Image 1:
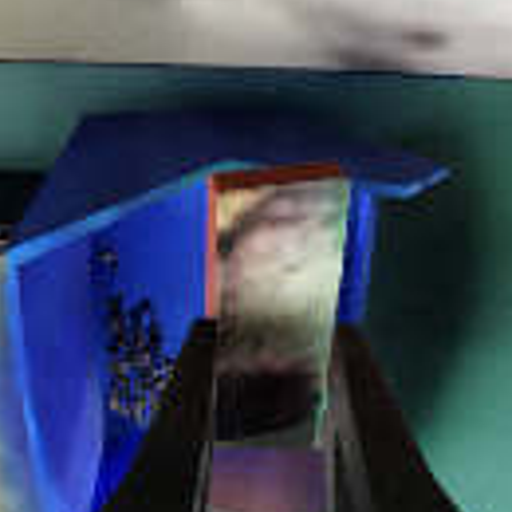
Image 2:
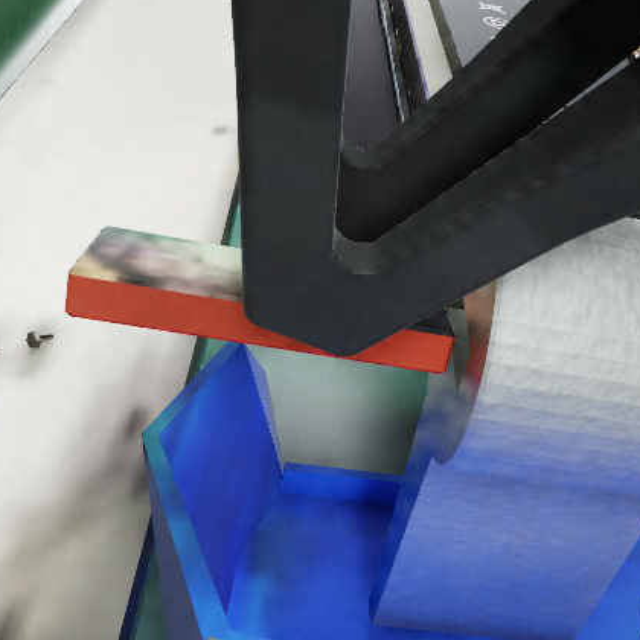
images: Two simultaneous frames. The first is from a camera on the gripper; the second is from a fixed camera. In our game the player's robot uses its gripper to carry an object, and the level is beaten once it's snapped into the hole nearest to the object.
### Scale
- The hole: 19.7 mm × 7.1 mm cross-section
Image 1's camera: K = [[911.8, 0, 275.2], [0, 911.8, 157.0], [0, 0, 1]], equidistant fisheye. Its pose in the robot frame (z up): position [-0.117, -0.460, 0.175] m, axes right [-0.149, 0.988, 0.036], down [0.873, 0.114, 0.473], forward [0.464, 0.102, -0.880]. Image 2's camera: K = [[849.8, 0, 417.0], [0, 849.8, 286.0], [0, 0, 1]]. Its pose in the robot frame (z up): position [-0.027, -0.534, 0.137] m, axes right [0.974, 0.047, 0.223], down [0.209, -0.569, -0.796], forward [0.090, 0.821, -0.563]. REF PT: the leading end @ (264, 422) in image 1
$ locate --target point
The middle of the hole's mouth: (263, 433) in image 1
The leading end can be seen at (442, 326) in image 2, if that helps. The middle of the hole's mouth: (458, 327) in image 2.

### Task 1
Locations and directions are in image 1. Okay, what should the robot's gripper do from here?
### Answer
Turn the object 15° clockwise, as seen from its rear end. Then guide it straight in.
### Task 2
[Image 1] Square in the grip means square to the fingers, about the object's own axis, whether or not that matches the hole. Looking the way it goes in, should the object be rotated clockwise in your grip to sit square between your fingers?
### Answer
Yes
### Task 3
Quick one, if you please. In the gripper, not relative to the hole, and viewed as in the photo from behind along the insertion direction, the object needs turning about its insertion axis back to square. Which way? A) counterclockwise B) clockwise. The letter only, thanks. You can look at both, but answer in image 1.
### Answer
B
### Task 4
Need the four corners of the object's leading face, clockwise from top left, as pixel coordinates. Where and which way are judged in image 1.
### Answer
(204, 419), (311, 400), (323, 425), (213, 445)
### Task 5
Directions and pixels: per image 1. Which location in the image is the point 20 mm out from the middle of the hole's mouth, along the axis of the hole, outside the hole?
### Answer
(272, 341)
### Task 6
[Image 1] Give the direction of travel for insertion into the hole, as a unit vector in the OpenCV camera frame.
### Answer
[-0.07, 0.88, 0.47]
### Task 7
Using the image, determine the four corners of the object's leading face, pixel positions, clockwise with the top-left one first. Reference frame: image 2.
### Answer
(438, 282), (458, 334), (447, 376), (429, 319)
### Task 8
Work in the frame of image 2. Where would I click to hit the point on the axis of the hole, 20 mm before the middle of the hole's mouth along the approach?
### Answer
(313, 303)
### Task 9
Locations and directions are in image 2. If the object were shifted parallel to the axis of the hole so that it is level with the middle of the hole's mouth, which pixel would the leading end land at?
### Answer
(457, 328)
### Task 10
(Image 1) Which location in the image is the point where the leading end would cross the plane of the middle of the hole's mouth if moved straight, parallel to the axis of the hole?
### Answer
(263, 431)
